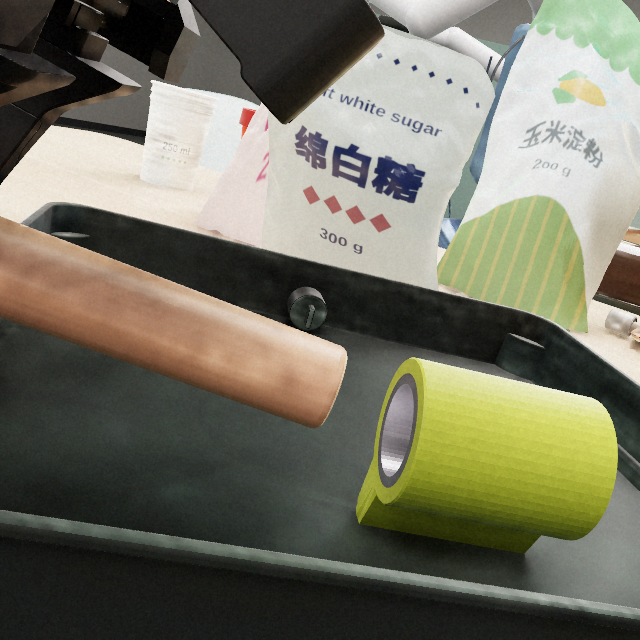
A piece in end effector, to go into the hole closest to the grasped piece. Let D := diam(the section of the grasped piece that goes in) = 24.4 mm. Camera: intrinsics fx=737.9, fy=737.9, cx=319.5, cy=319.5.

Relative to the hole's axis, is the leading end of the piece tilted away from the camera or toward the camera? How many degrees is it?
3° toward
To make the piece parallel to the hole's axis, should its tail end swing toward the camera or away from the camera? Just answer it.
Toward
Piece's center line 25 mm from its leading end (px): [248, 358]
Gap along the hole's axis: 18.7 mm
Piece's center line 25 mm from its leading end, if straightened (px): [245, 370]
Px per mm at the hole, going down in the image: 3.7
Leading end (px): [333, 389]
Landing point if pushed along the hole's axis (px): [397, 403]
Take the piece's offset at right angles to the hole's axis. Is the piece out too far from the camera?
Yes
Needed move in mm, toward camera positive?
4.4 mm
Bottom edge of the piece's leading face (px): [319, 430]
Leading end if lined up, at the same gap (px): [331, 415]
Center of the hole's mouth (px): [396, 429]
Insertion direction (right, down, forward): [0.96, 0.22, 0.16]
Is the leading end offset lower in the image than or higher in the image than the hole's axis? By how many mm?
7.1 mm higher
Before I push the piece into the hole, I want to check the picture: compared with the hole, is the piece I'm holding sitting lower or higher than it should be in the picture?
higher
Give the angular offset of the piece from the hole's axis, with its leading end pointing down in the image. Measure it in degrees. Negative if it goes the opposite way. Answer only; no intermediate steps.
+8
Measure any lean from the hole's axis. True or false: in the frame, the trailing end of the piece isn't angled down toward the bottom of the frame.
True
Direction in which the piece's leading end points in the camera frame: [0.93, 0.35, 0.10]
